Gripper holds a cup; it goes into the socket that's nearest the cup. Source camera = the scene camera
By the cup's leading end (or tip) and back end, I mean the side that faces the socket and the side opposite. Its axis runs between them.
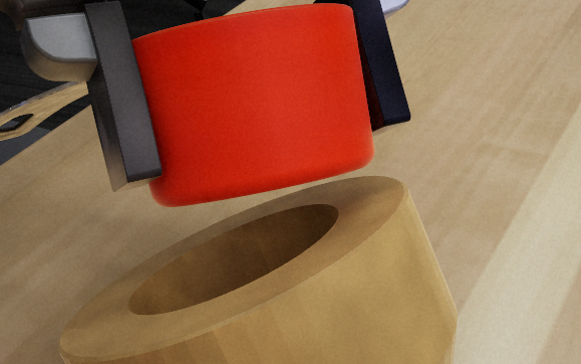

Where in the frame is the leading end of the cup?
x=267, y=185
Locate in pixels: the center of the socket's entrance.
x=234, y=255
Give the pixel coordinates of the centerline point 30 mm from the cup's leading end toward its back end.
x=240, y=54
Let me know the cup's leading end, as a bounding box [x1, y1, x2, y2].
[158, 163, 374, 209]
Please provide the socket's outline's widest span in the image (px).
232 px
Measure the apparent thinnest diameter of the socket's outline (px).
56 px
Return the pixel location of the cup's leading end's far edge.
x=259, y=181
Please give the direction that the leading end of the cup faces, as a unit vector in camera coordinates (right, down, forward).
[0.19, 0.98, 0.07]
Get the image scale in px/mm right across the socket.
4.4
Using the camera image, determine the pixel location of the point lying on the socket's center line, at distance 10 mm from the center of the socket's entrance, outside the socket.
x=216, y=216
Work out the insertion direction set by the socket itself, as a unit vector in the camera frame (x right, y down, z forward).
[0.38, 0.90, 0.22]
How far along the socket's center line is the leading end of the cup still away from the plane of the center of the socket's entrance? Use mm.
12.6 mm
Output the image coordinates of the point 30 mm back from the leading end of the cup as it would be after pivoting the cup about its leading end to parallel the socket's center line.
x=212, y=62
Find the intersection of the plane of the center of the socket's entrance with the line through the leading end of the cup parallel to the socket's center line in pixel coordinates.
x=289, y=235
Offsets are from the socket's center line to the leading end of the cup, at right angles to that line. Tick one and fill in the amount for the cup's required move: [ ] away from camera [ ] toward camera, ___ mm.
Away from camera, 4.4 mm
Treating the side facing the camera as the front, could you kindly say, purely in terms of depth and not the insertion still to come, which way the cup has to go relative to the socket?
Toward the back
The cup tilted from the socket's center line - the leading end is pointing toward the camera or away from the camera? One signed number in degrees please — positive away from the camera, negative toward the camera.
-7
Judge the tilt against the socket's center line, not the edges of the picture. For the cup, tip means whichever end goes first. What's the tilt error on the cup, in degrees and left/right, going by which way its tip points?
13° left
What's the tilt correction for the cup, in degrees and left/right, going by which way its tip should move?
13° right
